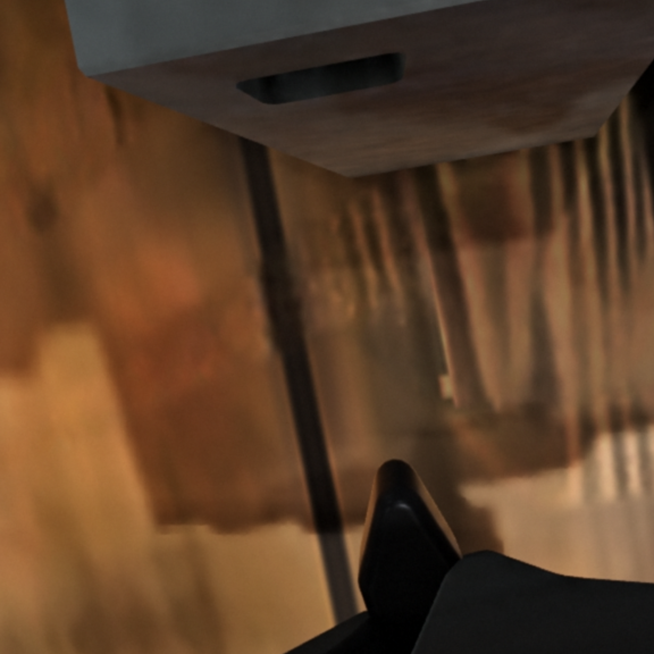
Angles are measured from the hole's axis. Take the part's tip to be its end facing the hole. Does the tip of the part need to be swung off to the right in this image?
Yes.

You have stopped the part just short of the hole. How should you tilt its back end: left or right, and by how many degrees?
Left, 3°

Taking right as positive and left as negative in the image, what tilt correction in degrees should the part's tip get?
3°

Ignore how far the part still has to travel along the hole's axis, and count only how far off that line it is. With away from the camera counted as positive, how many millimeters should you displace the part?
4 mm

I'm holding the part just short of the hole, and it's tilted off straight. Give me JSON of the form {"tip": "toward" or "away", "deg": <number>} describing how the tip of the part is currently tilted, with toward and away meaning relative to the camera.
{"tip": "toward", "deg": 8}
